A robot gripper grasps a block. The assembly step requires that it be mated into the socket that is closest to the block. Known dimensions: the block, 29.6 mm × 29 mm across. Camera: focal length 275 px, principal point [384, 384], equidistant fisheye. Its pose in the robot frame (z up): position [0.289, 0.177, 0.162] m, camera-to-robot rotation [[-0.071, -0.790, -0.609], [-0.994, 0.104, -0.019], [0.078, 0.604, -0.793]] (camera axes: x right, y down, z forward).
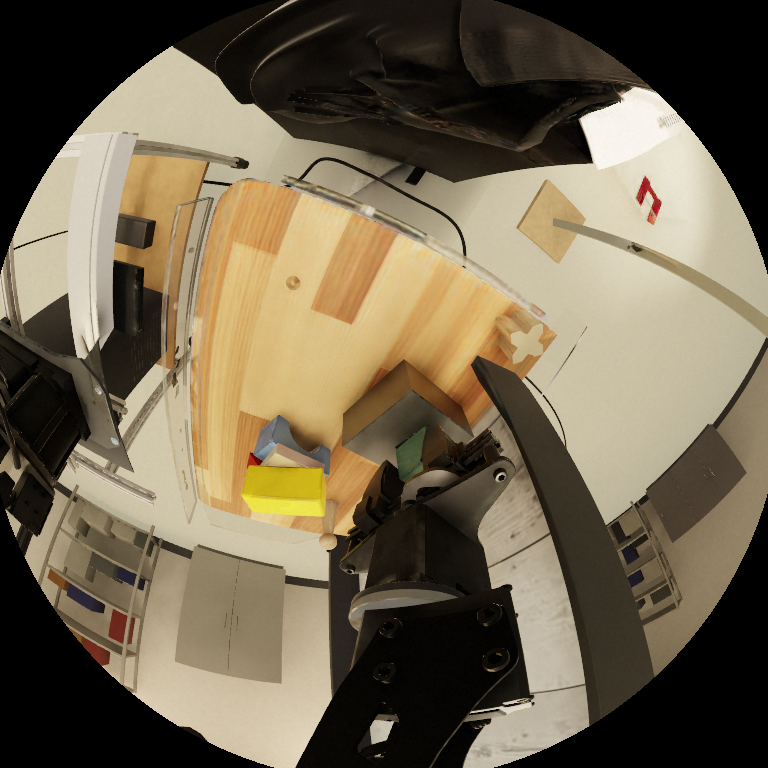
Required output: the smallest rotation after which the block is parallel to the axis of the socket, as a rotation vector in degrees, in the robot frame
[0, -12, 0]
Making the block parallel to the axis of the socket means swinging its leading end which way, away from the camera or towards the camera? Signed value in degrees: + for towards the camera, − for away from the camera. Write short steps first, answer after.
If it were straight, the block would be seen about 52° from end-on
It's seen about 40° from end-on
Its back end leans 52 - 40 = 12° towards the camera, so its leading end points away from the camera
So: 12
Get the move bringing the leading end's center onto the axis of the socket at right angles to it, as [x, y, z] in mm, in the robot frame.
[-4.5, -1.6, 0.0]
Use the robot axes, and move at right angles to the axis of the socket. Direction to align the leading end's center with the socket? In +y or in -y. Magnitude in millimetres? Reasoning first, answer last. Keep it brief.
Move right ≈ 0.8 mm, along [0.17, -0.98, 0.00]
Move away from the camera ≈ 4.7 mm, along [-0.98, -0.17, 0.00]
y: 0.8 × -0.98 + 4.7 × -0.17 = -1.6 mm
So: 1.6 mm -y
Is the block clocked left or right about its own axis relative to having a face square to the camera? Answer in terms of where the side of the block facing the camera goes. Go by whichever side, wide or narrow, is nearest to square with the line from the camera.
left
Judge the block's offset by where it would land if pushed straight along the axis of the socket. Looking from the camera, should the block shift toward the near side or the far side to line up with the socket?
Far side
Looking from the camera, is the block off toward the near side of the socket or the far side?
Near side
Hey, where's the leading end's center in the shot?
[423, 447]
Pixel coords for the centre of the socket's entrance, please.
[424, 444]
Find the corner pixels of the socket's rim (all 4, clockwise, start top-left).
[394, 447], [426, 423], [452, 441], [421, 462]
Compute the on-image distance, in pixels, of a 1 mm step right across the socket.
1.4
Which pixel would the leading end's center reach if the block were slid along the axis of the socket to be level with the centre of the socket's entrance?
[422, 441]
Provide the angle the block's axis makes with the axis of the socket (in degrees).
12
